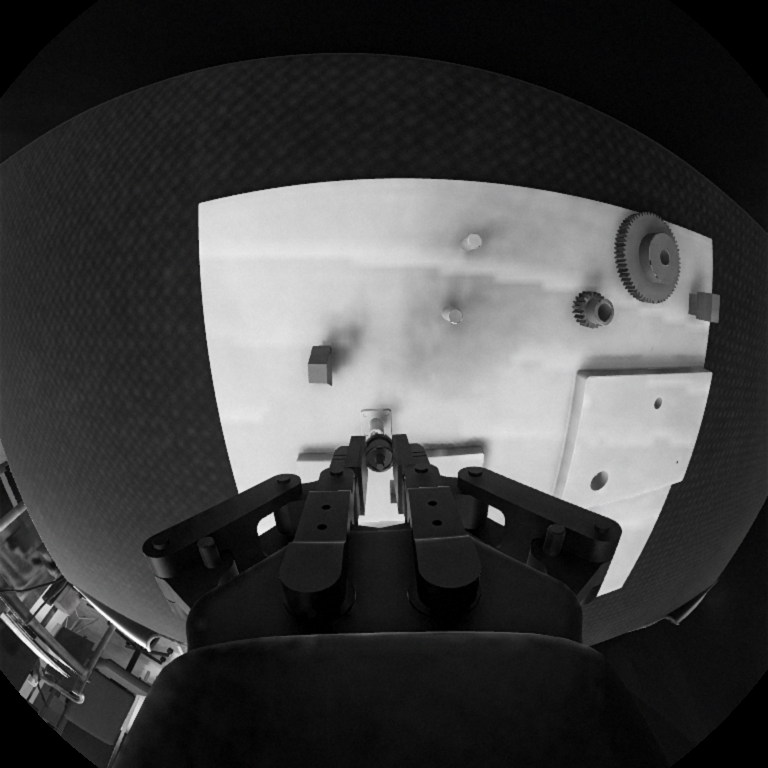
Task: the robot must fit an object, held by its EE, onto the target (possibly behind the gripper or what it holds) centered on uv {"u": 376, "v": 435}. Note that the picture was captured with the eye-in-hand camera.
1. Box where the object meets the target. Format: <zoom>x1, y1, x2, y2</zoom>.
<zoom>320, 380, 420, 480</zoom>
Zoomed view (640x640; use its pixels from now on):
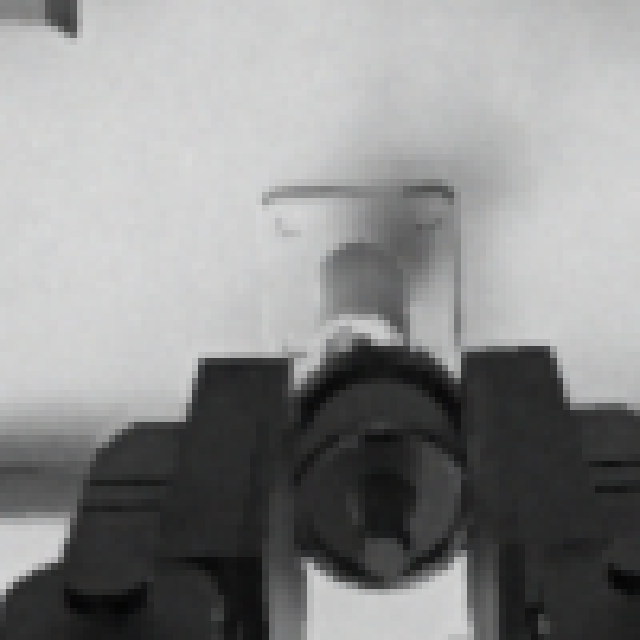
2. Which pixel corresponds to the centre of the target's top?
(360, 354)
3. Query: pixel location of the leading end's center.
(380, 428)
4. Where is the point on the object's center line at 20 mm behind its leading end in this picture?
(383, 543)
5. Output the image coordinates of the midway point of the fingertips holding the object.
(381, 510)
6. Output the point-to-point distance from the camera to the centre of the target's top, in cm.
18.2 cm
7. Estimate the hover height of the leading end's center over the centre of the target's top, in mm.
17 mm
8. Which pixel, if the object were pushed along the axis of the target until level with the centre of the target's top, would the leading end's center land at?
(378, 334)
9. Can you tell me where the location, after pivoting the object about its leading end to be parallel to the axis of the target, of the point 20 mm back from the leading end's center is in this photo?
(382, 562)
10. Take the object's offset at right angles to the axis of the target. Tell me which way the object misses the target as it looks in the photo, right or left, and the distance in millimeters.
Right, 2 millimeters
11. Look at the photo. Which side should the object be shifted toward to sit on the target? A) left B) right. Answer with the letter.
A
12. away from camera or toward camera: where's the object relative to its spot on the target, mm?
toward camera, 2 mm
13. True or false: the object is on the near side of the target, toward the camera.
True
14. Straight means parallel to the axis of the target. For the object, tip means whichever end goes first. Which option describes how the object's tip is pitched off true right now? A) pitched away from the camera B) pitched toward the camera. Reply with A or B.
A
